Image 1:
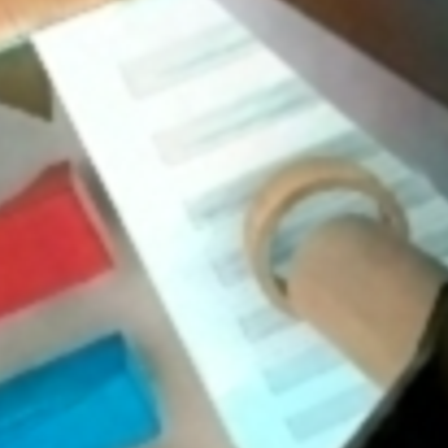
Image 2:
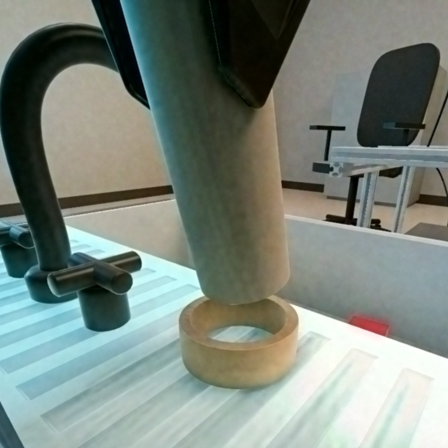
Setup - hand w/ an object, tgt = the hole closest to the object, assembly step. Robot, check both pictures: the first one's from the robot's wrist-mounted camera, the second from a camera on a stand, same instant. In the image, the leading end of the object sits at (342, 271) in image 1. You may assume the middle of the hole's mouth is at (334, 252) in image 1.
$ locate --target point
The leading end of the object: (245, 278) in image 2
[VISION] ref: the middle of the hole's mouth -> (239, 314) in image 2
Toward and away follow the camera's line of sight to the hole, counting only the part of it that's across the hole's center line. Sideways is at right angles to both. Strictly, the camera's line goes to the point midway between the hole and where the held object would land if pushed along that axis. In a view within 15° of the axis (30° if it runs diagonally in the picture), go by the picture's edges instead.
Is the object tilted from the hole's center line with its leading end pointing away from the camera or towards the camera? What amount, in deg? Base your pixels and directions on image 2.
away, 8°
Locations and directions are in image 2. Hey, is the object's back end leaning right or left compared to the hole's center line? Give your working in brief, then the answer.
Leading end at (245, 278)
50 mm back along its center line: (212, 101)
If it were straight, that would be at (246, 99)
The difference has a component of 32.9 px left
At about 4.03 px/mm, that's 32.9 / 4.03 = 8.2 mm
Its back end leans asin(8.2 / 50) = 9° that way, so its leading end points right
Final answer: left
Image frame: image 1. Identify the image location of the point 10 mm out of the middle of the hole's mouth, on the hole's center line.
(344, 269)
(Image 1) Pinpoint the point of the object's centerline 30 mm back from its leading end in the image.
(407, 321)
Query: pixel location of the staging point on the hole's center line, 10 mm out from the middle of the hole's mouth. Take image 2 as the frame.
(239, 288)
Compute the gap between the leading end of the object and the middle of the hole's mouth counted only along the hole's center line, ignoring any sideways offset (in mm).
13.8 mm
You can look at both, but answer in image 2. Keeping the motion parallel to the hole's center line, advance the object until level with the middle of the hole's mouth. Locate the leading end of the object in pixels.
(244, 315)
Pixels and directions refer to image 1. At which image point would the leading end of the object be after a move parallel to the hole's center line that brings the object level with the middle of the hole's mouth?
(328, 248)
